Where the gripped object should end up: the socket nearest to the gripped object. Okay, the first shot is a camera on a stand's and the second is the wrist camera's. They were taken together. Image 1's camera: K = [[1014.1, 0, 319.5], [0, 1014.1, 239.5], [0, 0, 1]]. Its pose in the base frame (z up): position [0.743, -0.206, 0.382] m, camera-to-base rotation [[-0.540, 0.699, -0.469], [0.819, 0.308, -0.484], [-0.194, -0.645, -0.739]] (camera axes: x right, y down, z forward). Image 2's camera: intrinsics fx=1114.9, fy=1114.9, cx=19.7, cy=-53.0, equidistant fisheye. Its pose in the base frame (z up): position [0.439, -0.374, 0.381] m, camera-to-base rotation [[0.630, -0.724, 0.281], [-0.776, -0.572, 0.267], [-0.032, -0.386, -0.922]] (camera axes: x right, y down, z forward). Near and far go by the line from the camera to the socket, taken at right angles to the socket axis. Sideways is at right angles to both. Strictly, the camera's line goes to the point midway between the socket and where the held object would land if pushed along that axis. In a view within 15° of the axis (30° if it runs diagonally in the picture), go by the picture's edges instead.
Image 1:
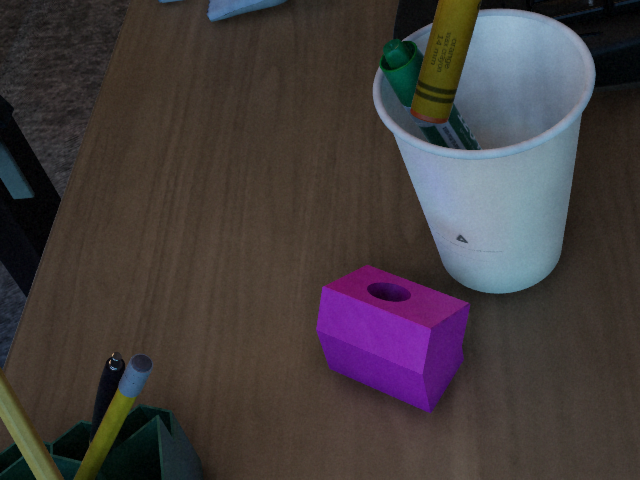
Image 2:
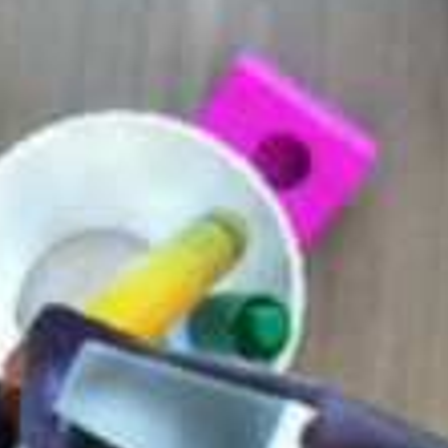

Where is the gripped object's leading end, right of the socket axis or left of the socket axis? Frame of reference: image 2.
Left
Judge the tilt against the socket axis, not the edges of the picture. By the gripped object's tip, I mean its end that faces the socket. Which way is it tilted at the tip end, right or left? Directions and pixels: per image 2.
right
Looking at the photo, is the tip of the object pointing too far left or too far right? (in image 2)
It's pointing too far right.
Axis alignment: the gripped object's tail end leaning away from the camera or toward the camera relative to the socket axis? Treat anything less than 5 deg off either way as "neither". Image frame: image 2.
neither
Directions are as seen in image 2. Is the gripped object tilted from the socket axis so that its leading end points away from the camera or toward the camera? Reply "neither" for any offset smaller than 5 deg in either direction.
neither
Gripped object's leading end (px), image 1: (428, 116)
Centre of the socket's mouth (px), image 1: (389, 291)
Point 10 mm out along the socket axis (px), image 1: (392, 270)
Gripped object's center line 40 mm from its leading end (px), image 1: (455, 19)
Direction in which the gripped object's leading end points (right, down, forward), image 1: [-0.21, 0.88, 0.42]
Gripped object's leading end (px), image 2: (219, 236)
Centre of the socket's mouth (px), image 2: (281, 162)
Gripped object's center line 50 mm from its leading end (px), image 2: (151, 294)
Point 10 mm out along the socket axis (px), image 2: (276, 170)
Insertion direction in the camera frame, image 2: [0.37, -0.07, 0.93]
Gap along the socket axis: 78.8 mm
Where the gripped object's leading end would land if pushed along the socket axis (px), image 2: (270, 158)
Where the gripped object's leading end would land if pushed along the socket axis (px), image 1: (397, 293)
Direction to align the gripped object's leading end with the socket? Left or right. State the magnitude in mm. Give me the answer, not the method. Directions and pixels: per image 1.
Left, 3.7 mm
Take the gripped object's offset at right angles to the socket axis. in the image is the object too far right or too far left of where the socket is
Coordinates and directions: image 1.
too far right
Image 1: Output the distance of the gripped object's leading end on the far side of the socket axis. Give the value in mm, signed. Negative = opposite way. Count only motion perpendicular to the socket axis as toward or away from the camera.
-0.6
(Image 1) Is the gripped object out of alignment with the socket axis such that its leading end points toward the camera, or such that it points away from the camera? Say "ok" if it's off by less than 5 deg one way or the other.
ok
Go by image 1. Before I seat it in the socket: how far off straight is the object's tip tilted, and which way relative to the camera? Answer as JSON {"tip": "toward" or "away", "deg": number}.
{"tip": "away", "deg": 3}
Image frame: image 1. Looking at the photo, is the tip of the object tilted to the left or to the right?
To the left.
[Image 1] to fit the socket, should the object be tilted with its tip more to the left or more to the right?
right
